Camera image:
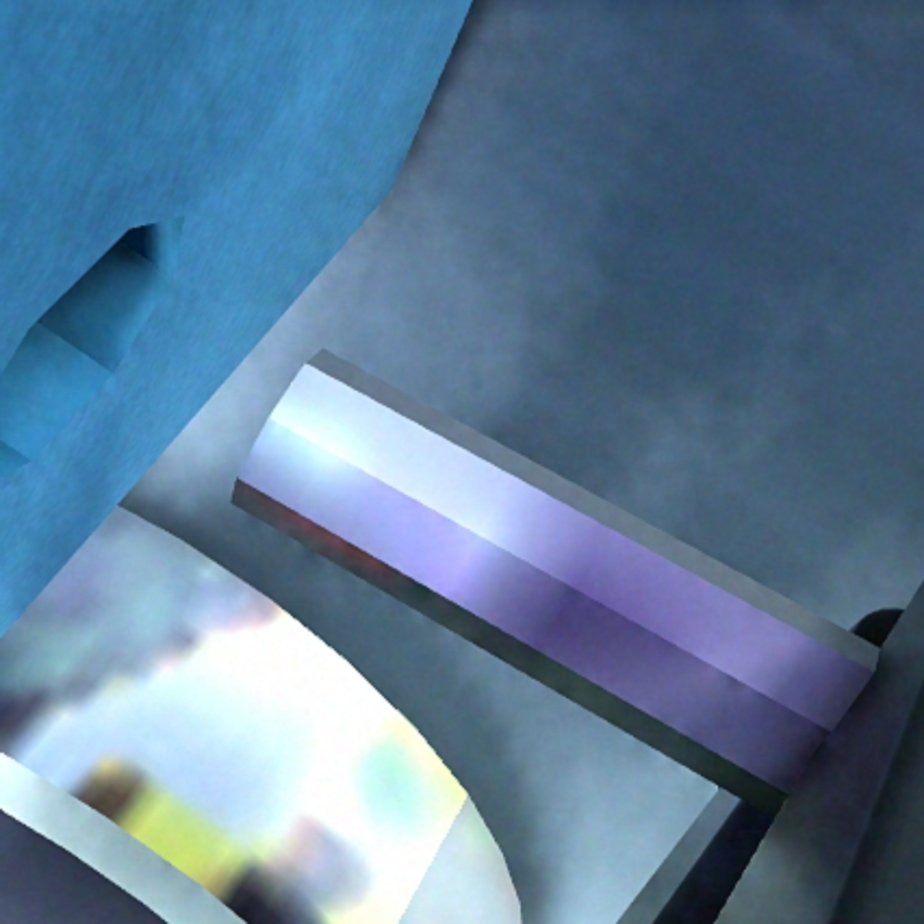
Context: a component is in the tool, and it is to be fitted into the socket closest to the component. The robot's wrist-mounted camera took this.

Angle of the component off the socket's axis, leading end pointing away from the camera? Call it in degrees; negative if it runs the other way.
0
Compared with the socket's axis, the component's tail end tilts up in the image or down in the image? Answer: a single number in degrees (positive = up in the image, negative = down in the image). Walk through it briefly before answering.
Leading end at [276, 424]
20 mm back along its center line: [777, 704]
If it were straight, that would be at [748, 751]
The difference has a component of 54.8 px up in the image
At about 27.7 px/mm, that's 54.8 / 27.7 = 2.0 mm
Its tail end leans asin(2.0 / 20) = 6° that way, so its leading end points down in the image
Final answer: 6
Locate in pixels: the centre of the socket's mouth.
[76, 354]
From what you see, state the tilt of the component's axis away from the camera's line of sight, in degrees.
84
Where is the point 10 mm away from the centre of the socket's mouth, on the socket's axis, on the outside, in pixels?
[339, 533]
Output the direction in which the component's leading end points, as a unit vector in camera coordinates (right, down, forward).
[-0.85, -0.49, -0.19]
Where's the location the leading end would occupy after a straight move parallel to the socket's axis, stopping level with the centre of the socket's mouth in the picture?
[113, 311]
